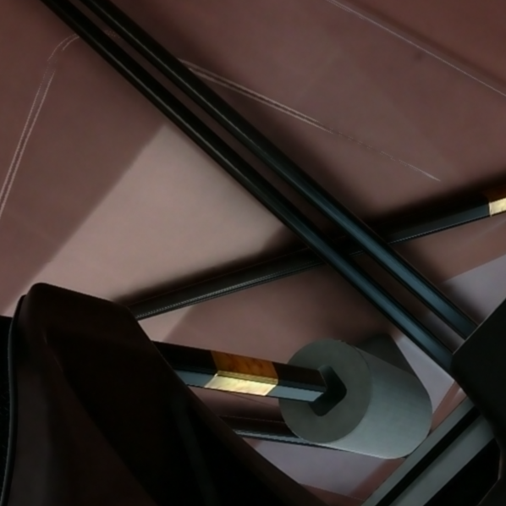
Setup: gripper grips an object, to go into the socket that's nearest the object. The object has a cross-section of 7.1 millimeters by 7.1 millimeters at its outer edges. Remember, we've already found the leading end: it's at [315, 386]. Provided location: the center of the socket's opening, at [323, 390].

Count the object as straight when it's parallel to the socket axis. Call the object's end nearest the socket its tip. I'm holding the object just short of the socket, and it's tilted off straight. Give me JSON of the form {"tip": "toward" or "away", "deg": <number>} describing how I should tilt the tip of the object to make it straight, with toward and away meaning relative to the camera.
{"tip": "away", "deg": 12}
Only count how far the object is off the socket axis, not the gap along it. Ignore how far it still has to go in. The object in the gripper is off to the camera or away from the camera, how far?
To the camera, 3.1 mm.
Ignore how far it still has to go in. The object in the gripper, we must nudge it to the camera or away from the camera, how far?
Away from the camera, 3.1 mm.
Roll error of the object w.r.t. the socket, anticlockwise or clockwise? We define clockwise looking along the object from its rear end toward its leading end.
Clockwise
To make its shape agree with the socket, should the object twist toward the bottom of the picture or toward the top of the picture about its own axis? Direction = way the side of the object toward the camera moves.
Up
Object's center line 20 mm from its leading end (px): [260, 377]
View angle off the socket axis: 29°
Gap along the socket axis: 10.0 mm
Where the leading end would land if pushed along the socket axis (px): [333, 392]
